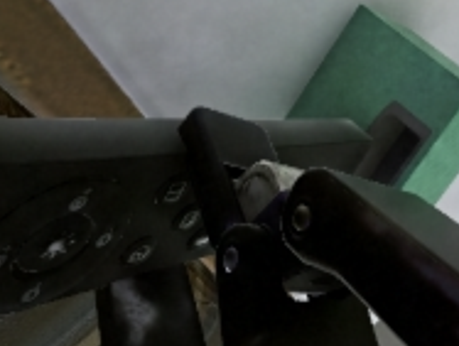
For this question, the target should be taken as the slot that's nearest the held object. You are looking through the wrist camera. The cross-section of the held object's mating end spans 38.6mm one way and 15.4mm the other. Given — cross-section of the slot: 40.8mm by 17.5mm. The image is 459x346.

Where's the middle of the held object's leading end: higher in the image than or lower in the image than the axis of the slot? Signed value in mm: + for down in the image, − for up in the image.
1

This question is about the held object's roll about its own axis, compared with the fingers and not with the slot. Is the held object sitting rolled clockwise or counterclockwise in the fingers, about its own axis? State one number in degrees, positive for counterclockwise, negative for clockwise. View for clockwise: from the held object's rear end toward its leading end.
9.1

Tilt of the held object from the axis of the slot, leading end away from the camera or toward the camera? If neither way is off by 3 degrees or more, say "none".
none

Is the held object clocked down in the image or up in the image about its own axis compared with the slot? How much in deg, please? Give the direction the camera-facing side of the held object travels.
Up, 0.7 degrees

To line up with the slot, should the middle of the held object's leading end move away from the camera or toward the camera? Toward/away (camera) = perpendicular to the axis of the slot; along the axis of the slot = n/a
Toward

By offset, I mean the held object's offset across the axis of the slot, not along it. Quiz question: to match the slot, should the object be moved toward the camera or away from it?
Toward it
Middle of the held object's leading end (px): (334, 169)
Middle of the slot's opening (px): (372, 167)
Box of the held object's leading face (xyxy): [300, 120, 373, 220]
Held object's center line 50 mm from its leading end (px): (246, 181)
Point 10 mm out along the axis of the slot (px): (358, 167)
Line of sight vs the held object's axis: 31.6 degrees
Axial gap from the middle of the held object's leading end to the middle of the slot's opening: 2 mm
